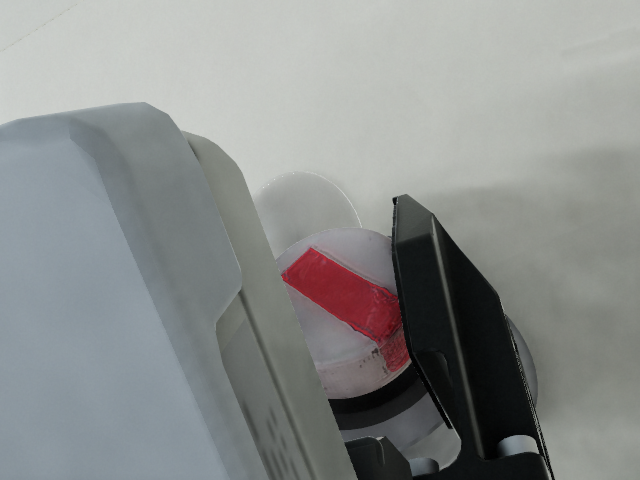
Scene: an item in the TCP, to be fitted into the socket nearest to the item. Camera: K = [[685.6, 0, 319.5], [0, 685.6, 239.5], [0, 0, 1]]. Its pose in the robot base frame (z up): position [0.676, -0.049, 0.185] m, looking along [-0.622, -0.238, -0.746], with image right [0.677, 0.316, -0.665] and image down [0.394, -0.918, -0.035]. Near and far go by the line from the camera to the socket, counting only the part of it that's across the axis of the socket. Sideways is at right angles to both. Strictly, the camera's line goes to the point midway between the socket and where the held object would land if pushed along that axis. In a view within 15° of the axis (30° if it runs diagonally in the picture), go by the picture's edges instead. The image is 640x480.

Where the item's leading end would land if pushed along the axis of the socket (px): (356, 341)
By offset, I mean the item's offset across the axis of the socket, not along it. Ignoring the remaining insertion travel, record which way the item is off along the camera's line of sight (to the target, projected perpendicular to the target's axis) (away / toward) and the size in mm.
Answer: Toward, 2.0 mm
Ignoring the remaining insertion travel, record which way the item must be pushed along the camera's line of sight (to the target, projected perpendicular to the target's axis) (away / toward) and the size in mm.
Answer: Away, 2.0 mm
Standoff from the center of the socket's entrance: 7.7 mm
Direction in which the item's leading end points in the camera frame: [0.31, 0.63, 0.71]
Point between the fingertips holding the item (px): (316, 232)
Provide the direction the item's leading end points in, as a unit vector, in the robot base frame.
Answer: [0.01, -0.65, -0.76]
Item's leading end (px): (347, 324)
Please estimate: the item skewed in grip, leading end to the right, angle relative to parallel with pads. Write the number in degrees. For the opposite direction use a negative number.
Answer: -3.4
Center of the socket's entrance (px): (352, 335)
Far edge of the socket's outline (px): (323, 278)
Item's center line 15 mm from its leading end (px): (329, 288)
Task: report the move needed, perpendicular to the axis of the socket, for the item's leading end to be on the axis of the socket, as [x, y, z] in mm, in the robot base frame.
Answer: [-1.9, 0.6, -0.5]
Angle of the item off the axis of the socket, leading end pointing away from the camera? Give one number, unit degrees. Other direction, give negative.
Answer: -1.0
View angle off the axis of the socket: 35.4 degrees
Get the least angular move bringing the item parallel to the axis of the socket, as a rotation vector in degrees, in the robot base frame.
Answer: [1, 1, -1]
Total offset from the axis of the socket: 2.0 mm
